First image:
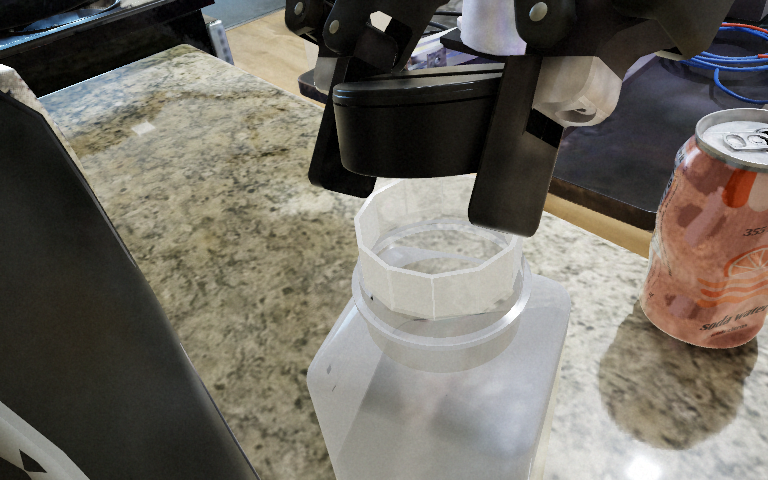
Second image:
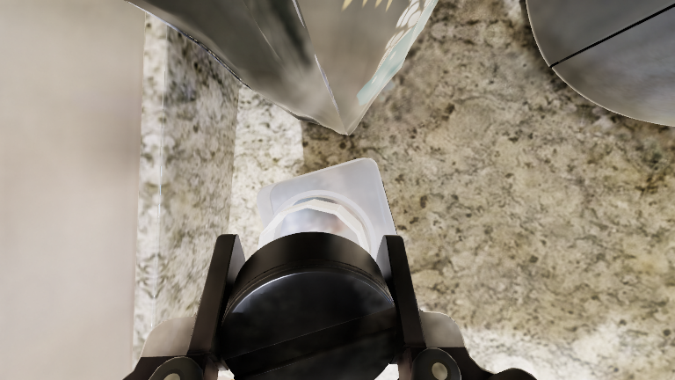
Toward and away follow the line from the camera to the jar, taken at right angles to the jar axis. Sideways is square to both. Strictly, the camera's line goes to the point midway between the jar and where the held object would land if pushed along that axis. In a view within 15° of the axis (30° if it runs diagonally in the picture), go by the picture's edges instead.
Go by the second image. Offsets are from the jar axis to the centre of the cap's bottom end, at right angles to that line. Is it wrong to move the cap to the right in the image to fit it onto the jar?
Yes

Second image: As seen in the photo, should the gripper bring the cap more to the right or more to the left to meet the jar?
It should bring it more to the left.

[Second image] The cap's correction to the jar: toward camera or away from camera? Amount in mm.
Toward camera, 4.6 mm.

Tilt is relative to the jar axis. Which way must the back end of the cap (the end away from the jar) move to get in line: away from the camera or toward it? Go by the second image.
Toward it

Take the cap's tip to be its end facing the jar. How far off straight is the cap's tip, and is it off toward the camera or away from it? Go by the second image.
7°, toward the camera

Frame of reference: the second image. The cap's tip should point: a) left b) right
b
